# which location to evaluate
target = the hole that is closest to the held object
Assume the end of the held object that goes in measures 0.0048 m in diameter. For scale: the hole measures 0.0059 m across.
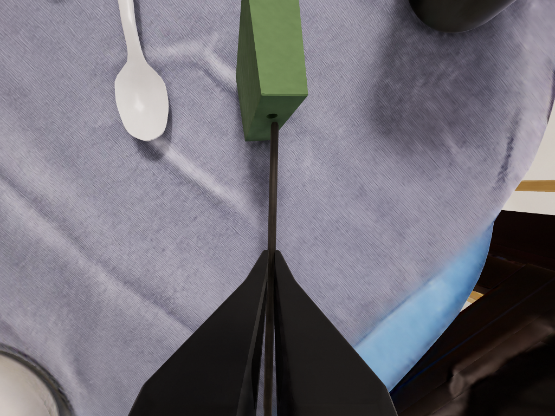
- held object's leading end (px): [274, 122]
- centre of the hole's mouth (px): [271, 116]
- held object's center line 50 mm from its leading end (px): [272, 211]
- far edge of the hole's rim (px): [272, 118]
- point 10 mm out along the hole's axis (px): [274, 136]
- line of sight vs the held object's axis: 72°
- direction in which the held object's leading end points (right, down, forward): [0.03, -0.99, -0.14]
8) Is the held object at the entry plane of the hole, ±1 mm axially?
yes
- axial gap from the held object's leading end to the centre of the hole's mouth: 1 mm
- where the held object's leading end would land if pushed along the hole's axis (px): [274, 121]
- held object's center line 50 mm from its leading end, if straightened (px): [285, 211]
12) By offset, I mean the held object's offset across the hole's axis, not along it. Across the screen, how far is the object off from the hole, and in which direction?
1 mm to the right
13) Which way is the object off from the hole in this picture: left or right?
right
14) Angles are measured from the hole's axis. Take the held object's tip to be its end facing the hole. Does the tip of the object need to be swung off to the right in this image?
No.
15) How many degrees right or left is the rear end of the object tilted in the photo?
9° left.
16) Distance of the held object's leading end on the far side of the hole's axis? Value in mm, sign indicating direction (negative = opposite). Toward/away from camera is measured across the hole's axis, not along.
+8
